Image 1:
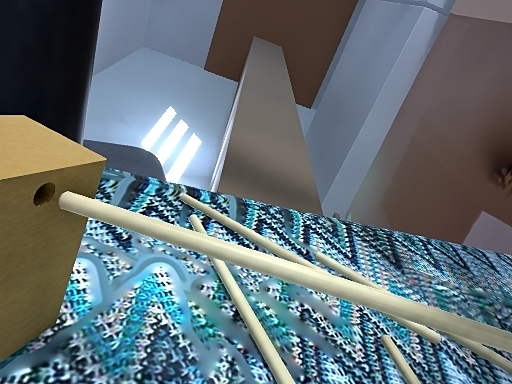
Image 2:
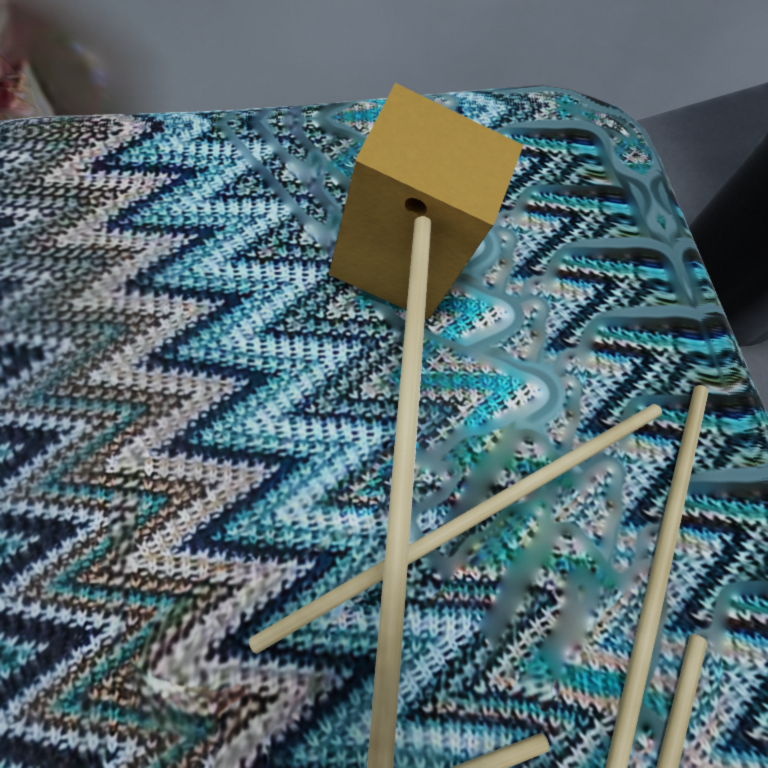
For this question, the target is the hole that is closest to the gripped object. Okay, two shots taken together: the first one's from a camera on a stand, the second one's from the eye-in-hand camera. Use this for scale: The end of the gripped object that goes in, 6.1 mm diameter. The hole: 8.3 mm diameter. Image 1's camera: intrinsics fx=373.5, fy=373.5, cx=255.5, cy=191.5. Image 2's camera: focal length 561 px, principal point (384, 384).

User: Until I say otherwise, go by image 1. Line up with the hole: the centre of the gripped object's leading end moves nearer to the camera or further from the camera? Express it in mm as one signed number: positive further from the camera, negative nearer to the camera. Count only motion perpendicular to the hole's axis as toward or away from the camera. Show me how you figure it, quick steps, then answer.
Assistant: Image 1: leading end at (61, 198), hole at (44, 194)
Image 2: leading end at (423, 219), hole at (415, 206)
Let g be the gap along the axis, d the offset away from image 1's camera, and s the offset downward in image 1
s ≈ -1.4 mm
In image 1 it looks 4.8 mm out along the axis: 0.83 g + 0.56 d = 4.8
In image 2 it looks 4.3 mm across the axis (right is positive): 0.85 d - 0.53 s = 4.3
Solving: g = 3.0 mm, d = 4.2 mm
=> -4.2

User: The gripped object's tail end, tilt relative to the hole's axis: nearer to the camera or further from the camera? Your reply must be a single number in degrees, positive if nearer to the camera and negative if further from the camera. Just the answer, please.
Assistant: -11
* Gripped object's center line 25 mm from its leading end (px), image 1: (136, 223)
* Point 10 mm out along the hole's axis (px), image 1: (70, 209)
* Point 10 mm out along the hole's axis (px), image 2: (406, 227)
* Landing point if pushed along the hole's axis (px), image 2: (425, 213)
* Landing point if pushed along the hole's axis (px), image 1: (54, 194)

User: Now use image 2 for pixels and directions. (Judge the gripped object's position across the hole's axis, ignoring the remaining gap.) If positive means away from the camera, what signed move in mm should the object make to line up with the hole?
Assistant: -1.2 mm

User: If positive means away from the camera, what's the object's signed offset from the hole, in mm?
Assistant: +1.2 mm
